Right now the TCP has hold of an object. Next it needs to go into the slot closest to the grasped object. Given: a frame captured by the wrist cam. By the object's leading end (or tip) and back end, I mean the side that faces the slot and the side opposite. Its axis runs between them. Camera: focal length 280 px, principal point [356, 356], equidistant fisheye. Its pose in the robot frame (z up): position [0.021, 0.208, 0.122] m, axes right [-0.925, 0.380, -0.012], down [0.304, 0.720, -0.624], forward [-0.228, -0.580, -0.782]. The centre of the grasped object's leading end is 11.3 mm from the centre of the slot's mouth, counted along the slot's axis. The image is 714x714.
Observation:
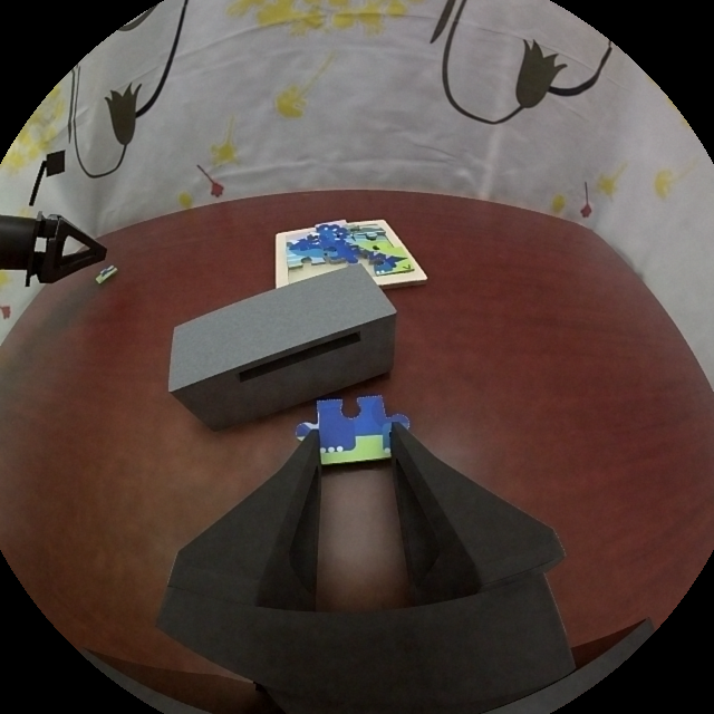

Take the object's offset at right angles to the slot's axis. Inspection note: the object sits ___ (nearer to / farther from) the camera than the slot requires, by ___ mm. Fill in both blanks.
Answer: Farther from, 27.1 mm
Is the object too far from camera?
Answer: Yes
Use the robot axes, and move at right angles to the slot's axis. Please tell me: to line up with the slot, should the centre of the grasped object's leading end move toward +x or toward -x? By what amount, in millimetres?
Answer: +x, 16.4 mm
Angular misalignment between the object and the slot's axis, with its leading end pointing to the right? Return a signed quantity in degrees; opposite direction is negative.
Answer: 14
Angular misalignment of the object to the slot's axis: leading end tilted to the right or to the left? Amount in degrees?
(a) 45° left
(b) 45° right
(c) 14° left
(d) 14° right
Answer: d
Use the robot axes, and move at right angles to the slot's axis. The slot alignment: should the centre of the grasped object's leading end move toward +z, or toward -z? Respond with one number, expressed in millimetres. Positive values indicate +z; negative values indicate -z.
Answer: 25.5
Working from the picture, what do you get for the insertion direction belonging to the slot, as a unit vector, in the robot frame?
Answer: [-0.02, -1.00, 0.00]
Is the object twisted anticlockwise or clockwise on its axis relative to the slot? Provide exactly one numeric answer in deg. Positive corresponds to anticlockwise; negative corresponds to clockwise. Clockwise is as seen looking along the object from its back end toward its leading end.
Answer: -6
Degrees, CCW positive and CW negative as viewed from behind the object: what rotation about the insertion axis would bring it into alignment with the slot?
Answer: 6°
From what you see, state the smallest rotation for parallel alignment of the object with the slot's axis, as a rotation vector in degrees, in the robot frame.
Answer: [1, 0, 14]
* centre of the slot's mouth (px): [298, 357]
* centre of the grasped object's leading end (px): [349, 399]
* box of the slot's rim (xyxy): [234, 330, 361, 382]
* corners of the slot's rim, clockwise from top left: [234, 374], [360, 330], [361, 340], [240, 382]
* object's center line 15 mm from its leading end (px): [353, 430]
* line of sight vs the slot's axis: 50°
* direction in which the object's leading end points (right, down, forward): [-0.13, -0.79, 0.60]
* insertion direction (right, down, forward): [-0.36, -0.73, 0.58]
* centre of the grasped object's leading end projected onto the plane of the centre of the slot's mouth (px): [341, 380]
